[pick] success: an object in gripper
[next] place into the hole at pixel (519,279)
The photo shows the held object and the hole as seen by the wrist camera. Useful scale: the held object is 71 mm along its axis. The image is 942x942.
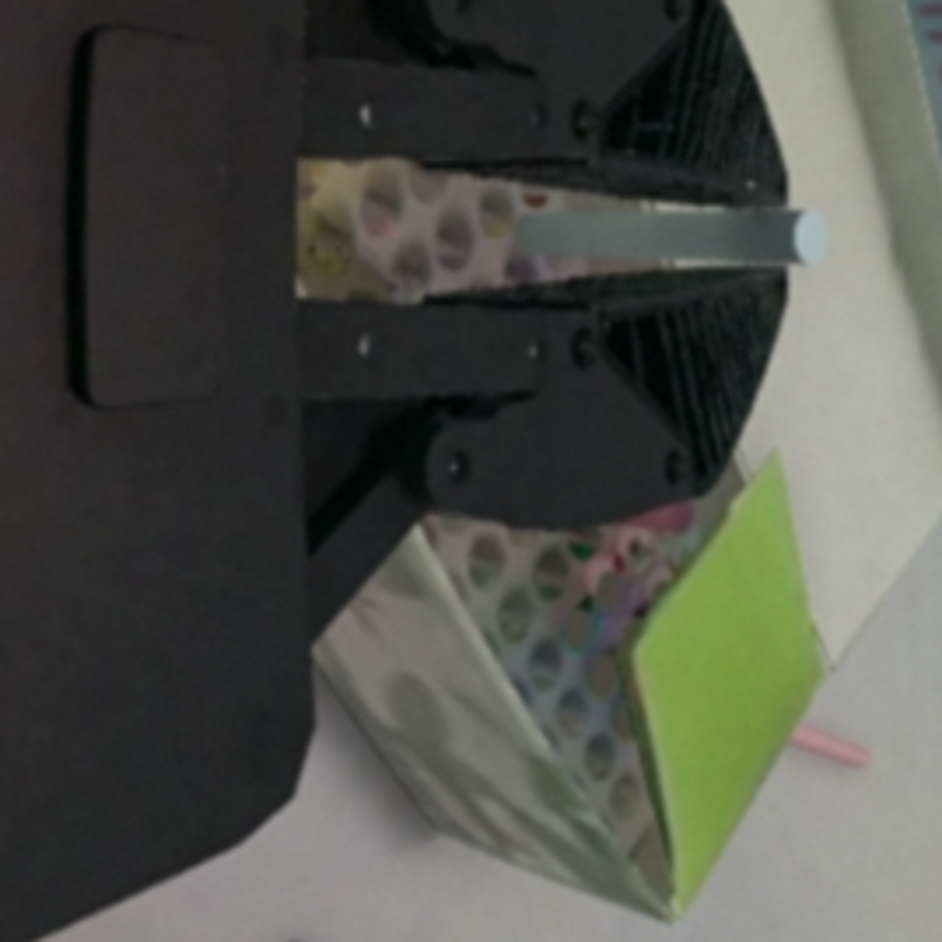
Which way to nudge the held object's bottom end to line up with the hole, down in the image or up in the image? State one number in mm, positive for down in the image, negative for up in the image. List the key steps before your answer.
Leading end at (527, 233), hole at (519, 279)
Gap along the axis ≈ 2.4 mm
Pushed straight in, it lands at (518, 233)
Its miss has a component of 45.8 px up in the image
Scale that way ≈ 5.28 px/mm
Offset = 45.8 / 5.28 = 8.7 mm
Answer: 8.7

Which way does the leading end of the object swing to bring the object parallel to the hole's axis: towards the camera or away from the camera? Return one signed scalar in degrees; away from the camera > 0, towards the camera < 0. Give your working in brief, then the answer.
If it were straight, the object would be seen about 44° from end-on
It's seen about 39° from end-on
Its rear end leans 44 - 39 = 5° towards the camera, so its leading end points away from the camera
Answer: -5

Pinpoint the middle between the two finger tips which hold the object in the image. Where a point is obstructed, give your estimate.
(763, 236)

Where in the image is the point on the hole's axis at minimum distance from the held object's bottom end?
(528, 279)

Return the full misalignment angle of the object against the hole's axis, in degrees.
5
